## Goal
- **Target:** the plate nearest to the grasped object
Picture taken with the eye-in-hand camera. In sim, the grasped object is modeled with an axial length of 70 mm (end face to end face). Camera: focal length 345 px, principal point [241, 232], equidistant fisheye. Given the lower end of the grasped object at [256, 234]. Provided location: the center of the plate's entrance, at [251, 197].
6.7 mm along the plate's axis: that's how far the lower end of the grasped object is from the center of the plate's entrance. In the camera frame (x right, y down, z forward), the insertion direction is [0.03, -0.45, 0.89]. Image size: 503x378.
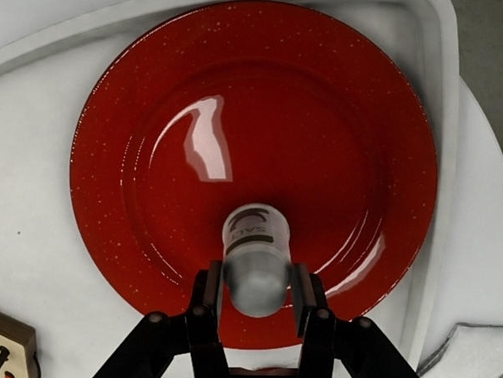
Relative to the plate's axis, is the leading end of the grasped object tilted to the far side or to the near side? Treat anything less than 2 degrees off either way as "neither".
neither
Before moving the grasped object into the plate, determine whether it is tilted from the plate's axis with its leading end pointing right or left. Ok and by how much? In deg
left, 1 degree
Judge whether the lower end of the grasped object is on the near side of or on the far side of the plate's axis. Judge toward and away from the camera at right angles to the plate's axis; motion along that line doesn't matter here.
far side
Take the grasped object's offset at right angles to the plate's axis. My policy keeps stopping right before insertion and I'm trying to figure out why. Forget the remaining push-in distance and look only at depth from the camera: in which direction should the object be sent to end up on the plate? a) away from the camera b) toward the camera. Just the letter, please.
b
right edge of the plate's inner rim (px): [397, 197]
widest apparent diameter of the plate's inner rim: 294 px
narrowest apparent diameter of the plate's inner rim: 273 px
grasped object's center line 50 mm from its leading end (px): [257, 276]
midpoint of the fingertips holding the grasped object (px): [257, 274]
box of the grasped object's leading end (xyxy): [222, 202, 289, 262]
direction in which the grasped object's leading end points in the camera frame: [0.02, -0.46, 0.89]
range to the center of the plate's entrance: 22.9 cm
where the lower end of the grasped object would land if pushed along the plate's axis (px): [255, 229]
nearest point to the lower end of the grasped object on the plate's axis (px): [252, 201]
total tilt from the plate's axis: 1 degree
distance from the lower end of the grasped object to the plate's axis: 2.4 cm
